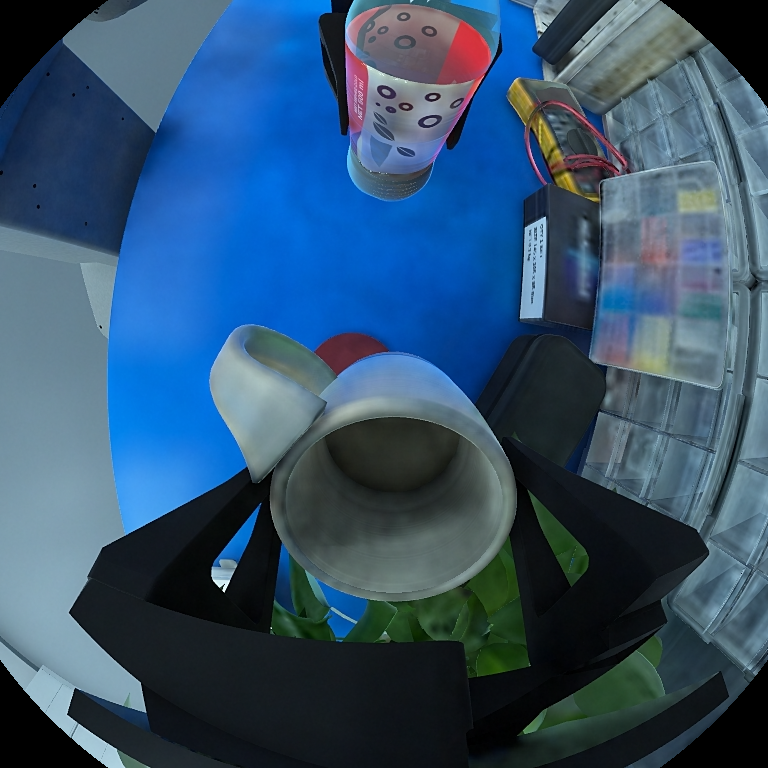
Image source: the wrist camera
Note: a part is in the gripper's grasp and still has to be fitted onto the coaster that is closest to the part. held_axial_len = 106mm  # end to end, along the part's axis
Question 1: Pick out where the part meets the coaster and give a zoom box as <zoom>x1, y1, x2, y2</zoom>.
<zoom>170, 240, 530, 600</zoom>
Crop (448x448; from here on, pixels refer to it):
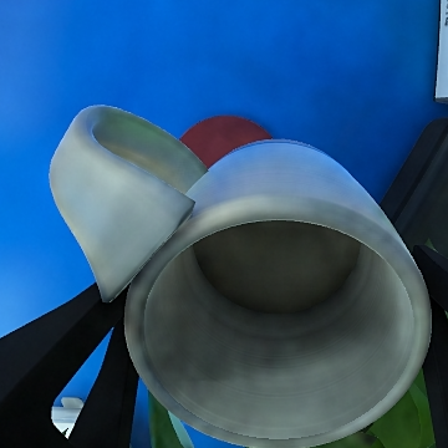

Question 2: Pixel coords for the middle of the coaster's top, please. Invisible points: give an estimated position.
(226, 174)

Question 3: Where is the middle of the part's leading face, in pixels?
(276, 225)

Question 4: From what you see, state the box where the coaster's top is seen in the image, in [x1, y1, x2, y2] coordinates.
[168, 115, 284, 230]

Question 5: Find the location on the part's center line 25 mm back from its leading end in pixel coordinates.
(278, 243)

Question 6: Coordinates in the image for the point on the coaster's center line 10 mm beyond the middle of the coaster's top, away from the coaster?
(226, 176)

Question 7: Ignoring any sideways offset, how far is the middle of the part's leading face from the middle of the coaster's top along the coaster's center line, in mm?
Can't tell exactly when looking along the axis: roughly 111 to 142 mm. A side view would help.

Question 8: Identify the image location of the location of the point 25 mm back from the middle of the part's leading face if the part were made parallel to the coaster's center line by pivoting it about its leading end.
(284, 242)

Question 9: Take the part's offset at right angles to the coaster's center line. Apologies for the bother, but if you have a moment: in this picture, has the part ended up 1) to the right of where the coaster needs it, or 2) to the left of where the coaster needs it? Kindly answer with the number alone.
1

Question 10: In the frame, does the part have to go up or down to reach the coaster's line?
It has to go up in the frame.

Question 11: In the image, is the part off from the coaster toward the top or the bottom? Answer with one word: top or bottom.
bottom

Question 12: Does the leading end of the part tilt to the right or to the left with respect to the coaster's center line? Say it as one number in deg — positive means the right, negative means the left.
6

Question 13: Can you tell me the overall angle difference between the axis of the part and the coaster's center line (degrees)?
6°
